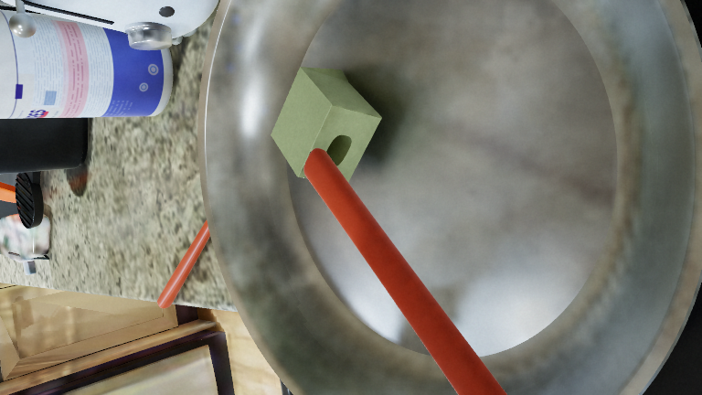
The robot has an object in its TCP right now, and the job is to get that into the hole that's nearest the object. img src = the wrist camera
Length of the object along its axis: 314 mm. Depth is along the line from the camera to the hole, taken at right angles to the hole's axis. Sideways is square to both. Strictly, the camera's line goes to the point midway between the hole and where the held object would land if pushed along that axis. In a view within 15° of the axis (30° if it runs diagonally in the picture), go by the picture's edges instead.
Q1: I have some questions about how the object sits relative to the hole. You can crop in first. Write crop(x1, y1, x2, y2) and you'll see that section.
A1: crop(230, 60, 400, 230)
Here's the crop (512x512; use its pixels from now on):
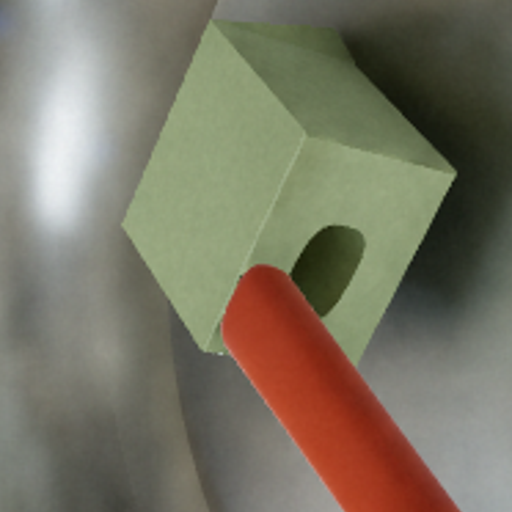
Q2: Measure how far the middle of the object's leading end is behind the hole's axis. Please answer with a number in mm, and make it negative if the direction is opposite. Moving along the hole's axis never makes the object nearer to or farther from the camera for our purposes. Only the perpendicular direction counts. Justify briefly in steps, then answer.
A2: Leading end at (244, 293), hole at (322, 273)
Gap along the axis ≈ 14.4 mm
Pushed straight in, it lands at (213, 249)
Its miss has a component of 83.9 px toward the viewer
Scale that way ≈ 4.25 px/mm
Offset = 83.9 / 4.25 = 19.7 mm
So: -19.7
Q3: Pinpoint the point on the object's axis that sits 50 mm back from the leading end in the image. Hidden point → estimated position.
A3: (368, 465)
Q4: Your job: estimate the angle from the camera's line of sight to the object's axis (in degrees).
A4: 39°
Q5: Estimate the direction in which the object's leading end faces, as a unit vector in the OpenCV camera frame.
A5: [-0.42, -0.57, 0.71]
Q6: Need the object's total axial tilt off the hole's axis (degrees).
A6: 1°
